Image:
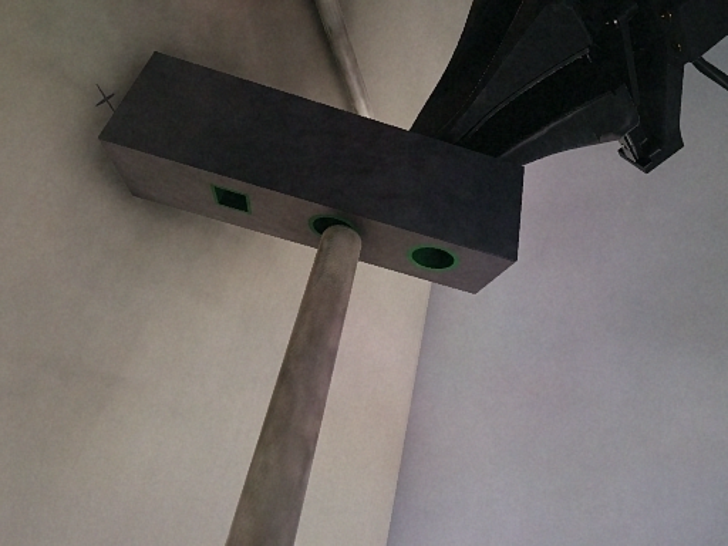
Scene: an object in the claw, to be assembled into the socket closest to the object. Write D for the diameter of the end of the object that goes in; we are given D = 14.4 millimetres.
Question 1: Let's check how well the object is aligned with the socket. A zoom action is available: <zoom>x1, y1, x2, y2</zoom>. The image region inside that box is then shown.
<zoom>200, 180, 410, 390</zoom>
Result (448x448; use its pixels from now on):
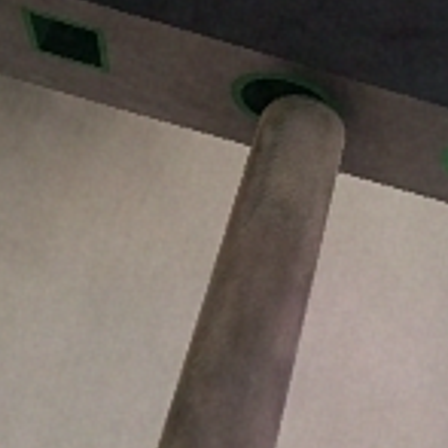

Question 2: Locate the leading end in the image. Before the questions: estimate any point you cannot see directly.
[305, 119]

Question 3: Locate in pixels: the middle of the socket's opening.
[286, 105]

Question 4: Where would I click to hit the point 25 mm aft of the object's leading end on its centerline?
[273, 238]

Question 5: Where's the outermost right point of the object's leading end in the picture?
[344, 130]

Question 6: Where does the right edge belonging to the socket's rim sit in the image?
[330, 118]

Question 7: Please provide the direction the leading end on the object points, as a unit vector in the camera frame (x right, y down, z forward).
[0.16, -0.77, 0.62]

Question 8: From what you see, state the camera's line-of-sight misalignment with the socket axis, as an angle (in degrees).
61

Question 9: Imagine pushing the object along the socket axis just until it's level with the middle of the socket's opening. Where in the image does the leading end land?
[307, 112]

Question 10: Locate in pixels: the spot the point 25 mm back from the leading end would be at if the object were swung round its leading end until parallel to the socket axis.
[266, 255]

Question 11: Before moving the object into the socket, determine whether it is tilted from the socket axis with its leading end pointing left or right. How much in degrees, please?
0°

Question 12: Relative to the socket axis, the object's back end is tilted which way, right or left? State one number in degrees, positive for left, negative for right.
0

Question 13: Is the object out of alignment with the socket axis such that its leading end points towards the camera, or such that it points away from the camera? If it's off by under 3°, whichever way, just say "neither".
Away

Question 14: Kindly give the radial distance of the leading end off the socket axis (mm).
3.8
